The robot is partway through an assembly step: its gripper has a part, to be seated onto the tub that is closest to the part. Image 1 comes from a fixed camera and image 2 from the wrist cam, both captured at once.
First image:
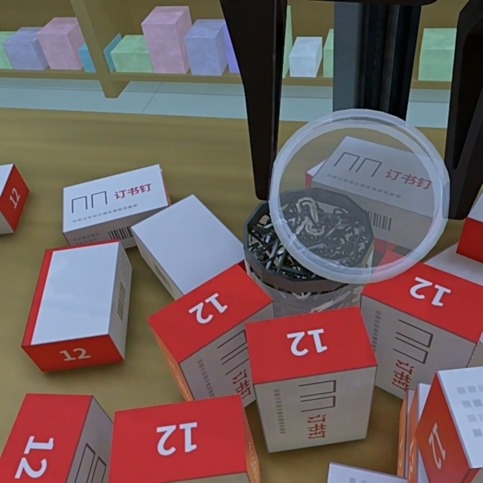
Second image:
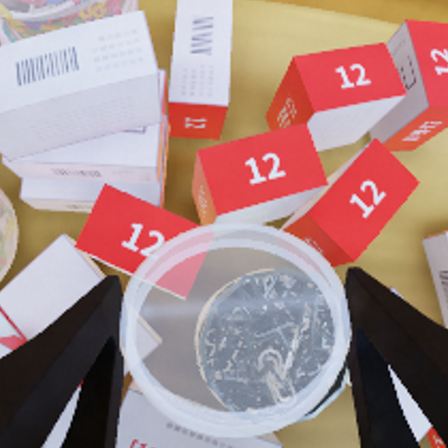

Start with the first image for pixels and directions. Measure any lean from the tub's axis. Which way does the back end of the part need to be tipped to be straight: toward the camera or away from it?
The back end needs to be tipped away from the camera.
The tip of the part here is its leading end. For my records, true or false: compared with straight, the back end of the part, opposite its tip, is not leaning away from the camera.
True
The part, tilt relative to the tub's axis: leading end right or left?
left
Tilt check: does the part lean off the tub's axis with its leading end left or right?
left
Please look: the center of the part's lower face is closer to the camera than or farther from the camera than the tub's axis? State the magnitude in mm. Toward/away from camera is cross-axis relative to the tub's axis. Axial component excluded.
9 mm closer
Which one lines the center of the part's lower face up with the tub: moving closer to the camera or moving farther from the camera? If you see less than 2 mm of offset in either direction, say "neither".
farther
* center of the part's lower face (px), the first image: [354, 198]
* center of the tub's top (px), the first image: [306, 230]
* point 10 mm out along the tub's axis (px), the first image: [305, 211]
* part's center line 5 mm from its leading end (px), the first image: [356, 193]
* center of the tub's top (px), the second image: [280, 348]
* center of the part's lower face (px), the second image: [234, 328]
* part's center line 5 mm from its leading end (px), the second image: [234, 319]
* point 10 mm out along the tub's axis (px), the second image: [288, 351]
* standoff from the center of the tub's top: 24 mm
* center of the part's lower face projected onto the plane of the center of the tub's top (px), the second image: [225, 324]
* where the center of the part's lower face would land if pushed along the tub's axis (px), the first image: [351, 248]
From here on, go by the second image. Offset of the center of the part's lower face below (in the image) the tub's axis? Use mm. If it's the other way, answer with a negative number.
-8
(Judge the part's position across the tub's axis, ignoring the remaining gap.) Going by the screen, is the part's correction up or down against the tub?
The correction is down on the screen.
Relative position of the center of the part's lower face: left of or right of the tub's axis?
left
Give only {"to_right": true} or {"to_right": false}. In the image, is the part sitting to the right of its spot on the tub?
{"to_right": false}
